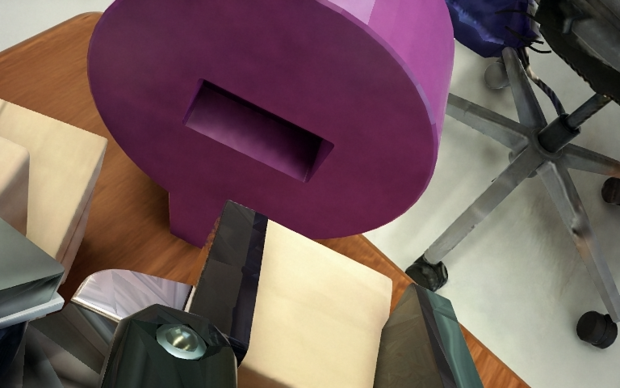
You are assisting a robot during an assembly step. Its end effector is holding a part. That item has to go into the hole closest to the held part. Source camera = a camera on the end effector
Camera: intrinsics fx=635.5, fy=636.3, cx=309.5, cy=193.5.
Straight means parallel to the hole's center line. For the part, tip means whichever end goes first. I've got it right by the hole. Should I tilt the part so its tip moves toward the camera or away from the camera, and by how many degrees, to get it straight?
Tip toward the camera, 8°
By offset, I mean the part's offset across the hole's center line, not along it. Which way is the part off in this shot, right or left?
It's off to the right.
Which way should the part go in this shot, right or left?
It should go left.
